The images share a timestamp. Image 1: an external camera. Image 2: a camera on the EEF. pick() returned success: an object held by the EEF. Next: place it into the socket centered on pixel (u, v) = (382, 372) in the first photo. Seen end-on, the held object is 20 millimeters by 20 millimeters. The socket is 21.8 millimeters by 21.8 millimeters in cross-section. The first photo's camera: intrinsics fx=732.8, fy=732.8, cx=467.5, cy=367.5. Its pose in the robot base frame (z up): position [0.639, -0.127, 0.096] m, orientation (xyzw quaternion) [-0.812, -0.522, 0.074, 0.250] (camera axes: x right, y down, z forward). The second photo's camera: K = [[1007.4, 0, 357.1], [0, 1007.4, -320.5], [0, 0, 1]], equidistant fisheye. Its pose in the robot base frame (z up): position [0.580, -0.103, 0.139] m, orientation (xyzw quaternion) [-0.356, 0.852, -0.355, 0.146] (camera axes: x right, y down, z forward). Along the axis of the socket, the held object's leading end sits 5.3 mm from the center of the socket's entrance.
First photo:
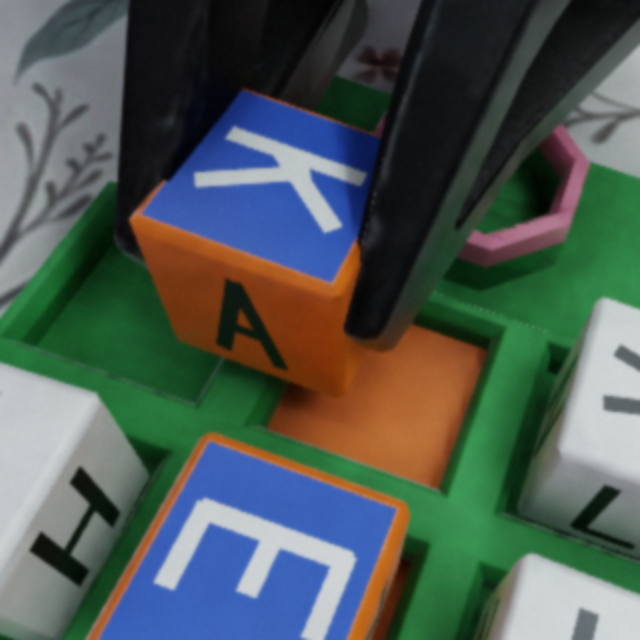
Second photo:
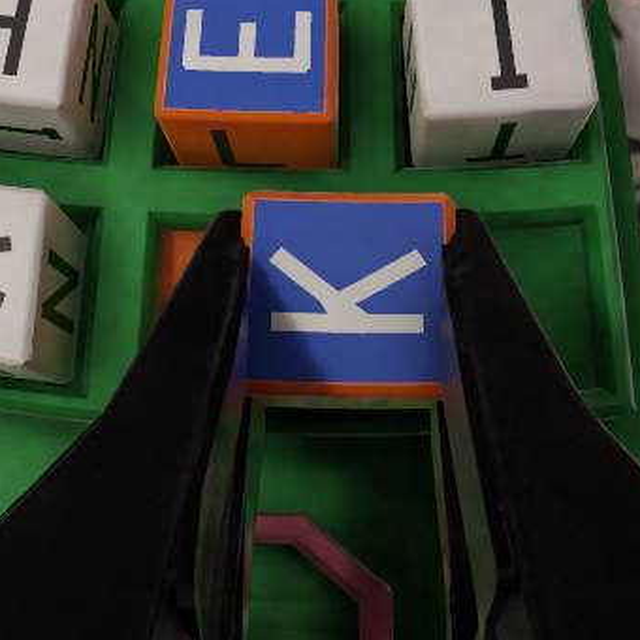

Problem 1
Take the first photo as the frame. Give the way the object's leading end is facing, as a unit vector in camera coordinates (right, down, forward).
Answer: [-0.13, 0.49, 0.86]

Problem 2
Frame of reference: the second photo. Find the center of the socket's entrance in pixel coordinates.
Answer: (245,310)

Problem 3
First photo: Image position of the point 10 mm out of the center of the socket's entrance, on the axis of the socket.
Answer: (386,327)

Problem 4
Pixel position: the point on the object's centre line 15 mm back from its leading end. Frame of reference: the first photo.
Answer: (285,215)

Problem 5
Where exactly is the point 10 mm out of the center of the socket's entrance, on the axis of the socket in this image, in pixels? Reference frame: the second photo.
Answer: (236,296)

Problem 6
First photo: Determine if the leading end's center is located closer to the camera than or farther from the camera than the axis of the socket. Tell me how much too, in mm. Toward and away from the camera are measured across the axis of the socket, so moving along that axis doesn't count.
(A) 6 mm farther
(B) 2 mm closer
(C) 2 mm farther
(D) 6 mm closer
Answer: A

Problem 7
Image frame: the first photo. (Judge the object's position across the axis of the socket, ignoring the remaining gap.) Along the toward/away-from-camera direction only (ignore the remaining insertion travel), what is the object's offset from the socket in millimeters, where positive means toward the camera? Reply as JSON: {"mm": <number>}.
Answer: {"mm": -6}

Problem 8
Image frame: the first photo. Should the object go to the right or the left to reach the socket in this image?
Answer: The right

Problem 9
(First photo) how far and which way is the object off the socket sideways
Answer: 10 mm left

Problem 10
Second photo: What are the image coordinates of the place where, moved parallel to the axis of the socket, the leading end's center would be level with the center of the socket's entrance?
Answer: (346,329)

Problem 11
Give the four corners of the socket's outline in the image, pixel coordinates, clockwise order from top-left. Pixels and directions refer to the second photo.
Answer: (150,212), (348,218), (349,409), (137,401)

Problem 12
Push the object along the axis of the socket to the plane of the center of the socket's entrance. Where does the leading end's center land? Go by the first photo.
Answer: (299,327)

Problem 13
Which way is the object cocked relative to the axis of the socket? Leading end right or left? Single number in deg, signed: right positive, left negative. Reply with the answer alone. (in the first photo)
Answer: 1

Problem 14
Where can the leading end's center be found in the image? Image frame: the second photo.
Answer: (346,322)

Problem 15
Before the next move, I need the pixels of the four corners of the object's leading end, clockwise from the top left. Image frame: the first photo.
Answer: (256,212), (409,267), (342,405), (170,341)

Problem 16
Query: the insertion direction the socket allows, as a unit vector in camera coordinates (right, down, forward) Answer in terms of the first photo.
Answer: [-0.14, 0.48, 0.86]

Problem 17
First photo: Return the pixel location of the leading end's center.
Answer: (296,302)
